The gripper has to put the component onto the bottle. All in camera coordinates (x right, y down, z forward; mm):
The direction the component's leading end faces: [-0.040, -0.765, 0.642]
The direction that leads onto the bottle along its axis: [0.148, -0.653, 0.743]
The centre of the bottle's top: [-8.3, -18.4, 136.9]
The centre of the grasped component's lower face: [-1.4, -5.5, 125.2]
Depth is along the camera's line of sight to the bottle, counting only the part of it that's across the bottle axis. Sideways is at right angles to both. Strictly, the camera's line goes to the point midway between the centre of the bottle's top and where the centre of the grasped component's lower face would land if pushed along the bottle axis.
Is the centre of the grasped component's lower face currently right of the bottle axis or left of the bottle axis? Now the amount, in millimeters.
10 mm right
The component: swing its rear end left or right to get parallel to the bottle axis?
left
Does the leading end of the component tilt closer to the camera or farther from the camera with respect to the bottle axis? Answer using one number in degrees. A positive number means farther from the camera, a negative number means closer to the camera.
-6
